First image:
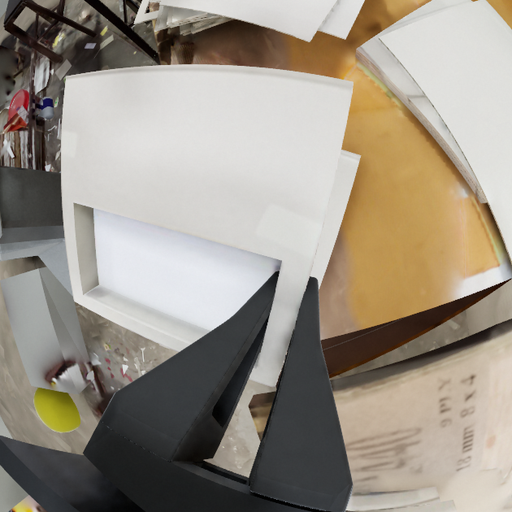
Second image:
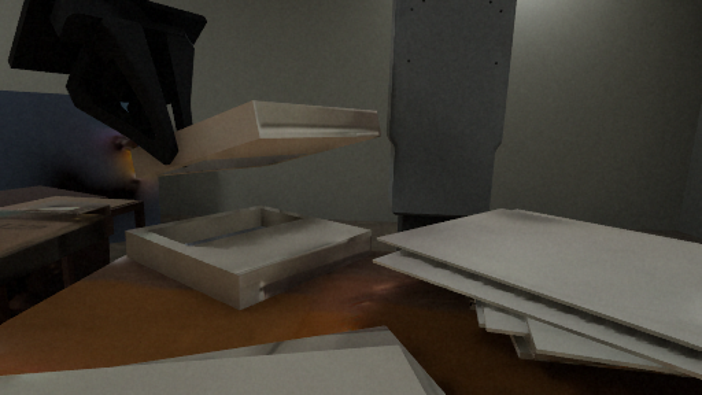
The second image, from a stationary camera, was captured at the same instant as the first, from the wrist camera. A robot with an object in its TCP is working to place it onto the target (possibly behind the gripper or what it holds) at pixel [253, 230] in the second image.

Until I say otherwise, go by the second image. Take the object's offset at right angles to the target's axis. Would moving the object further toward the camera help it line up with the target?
Yes
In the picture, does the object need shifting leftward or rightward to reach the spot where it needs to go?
It needs shifting leftward.
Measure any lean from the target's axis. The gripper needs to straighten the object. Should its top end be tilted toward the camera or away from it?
toward
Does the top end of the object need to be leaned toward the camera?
Yes
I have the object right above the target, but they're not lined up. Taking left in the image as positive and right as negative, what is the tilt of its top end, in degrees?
10°
